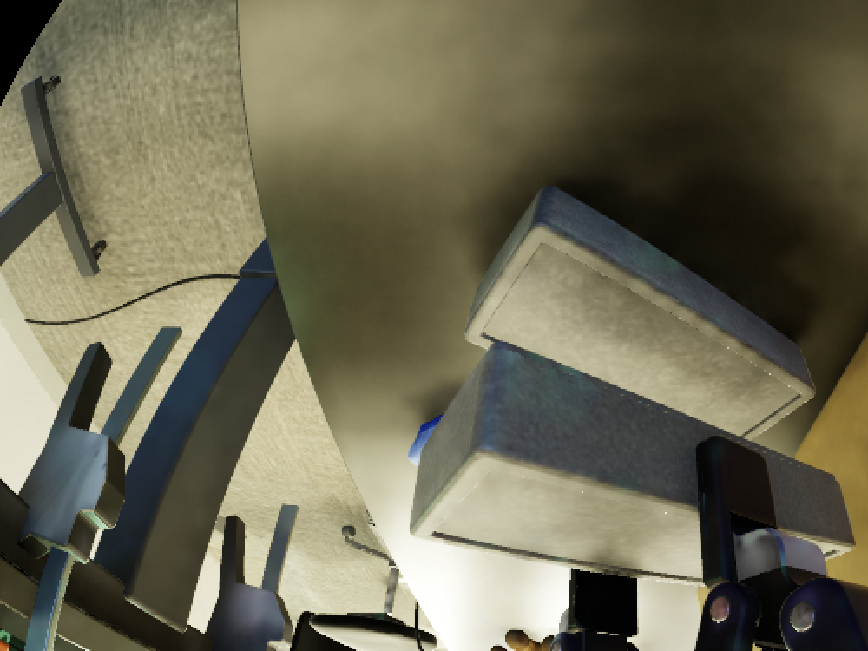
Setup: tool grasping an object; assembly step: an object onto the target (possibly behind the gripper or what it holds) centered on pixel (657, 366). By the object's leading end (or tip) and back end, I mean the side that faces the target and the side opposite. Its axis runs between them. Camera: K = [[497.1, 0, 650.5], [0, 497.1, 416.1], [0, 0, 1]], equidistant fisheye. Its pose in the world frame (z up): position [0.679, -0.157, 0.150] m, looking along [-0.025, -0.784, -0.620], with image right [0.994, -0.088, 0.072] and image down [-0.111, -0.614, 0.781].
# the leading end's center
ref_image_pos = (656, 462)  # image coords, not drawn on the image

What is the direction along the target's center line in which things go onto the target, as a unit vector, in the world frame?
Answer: [0.00, 0.00, -1.00]
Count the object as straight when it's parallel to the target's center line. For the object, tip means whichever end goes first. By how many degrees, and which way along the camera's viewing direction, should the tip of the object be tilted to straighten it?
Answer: 5° away from the camera
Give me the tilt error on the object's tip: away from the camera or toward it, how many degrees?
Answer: Toward the camera, 5°
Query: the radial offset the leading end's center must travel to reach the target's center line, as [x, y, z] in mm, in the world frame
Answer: [3.6, -0.2, 0.0]
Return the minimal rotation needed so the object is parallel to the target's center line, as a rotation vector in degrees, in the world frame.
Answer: [-5, 0, 0]
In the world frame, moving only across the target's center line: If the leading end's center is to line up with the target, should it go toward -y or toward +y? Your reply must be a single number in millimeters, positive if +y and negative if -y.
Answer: 0
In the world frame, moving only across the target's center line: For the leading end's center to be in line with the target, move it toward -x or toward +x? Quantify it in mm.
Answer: +x, 4 mm
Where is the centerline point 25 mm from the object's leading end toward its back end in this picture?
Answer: (663, 541)
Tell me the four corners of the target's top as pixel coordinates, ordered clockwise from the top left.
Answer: (536, 218), (821, 393), (729, 456), (458, 338)
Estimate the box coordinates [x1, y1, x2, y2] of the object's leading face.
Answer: [423, 333, 837, 525]
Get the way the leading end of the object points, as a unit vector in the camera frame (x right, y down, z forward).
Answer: [-0.08, -0.83, 0.55]
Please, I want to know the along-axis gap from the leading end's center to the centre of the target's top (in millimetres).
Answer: 40 mm
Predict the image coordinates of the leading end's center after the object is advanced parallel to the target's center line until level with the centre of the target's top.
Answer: (647, 367)
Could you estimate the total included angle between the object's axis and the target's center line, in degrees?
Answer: 5°
